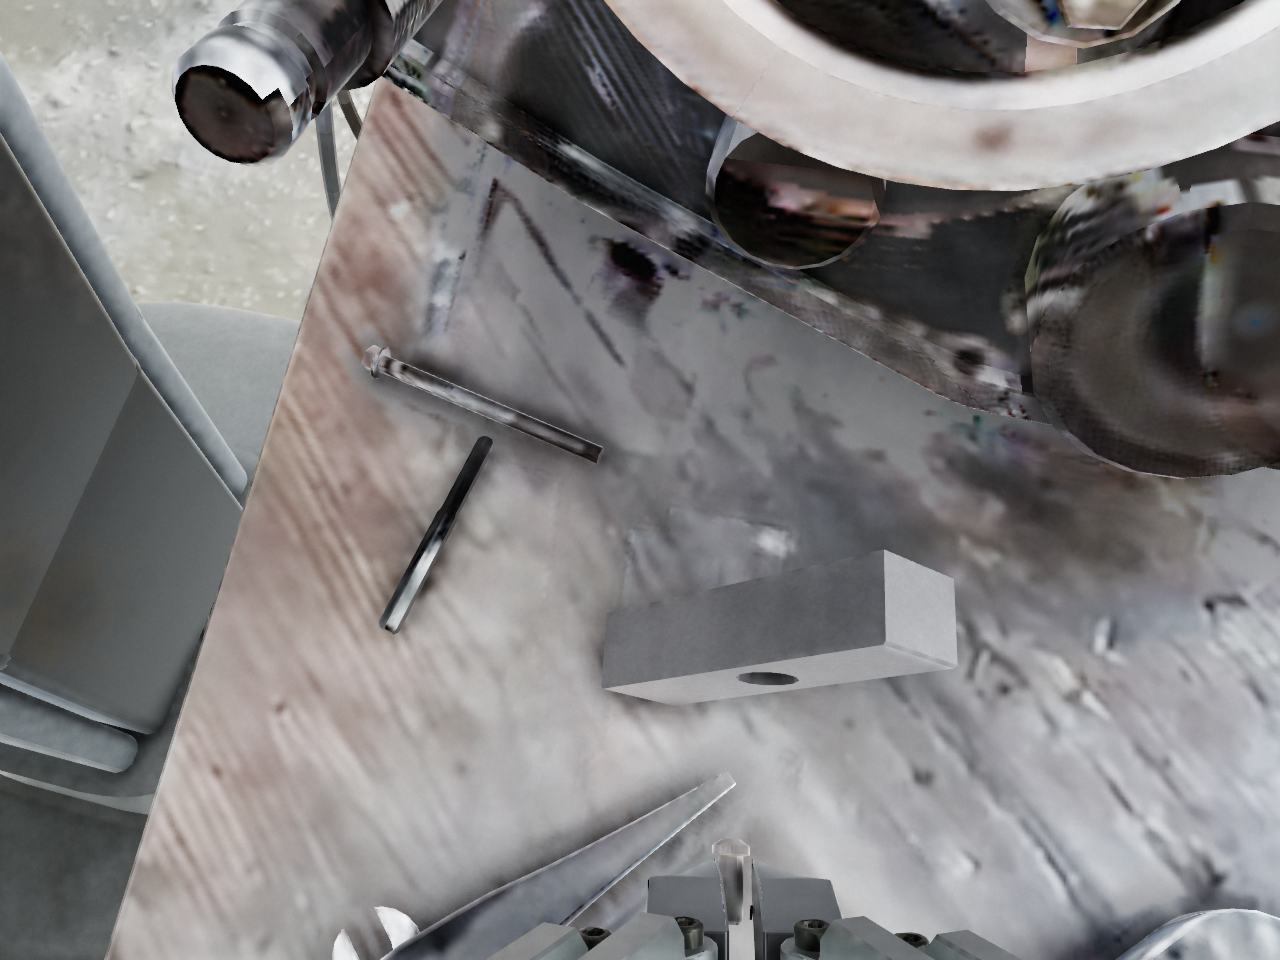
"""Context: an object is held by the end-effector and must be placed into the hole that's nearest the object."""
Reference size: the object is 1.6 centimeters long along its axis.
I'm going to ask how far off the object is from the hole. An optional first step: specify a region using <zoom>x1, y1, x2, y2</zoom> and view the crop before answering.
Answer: <zoom>440, 540, 860, 960</zoom>
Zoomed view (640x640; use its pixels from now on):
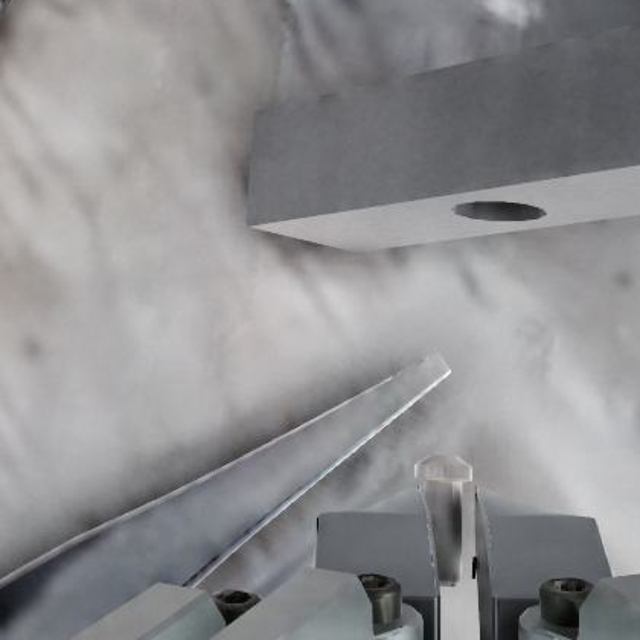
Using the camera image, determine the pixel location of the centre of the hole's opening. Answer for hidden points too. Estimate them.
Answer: (498, 211)
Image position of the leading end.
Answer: (443, 456)
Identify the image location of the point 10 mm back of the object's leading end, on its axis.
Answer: (442, 537)
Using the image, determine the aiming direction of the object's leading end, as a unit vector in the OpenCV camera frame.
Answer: [0.04, -0.93, 0.36]
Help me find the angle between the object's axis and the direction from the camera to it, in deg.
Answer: 86.8
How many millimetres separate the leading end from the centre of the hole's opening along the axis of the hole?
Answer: 32.0 mm
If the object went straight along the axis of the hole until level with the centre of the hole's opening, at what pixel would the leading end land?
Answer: (450, 213)
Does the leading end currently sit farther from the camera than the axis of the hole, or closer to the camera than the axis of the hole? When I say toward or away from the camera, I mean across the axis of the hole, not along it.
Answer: Farther
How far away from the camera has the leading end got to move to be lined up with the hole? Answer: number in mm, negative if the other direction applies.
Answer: -2.5
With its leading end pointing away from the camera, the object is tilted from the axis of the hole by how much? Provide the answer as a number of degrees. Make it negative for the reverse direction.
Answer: -1.0
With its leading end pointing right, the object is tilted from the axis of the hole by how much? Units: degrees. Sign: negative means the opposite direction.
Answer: -1.4
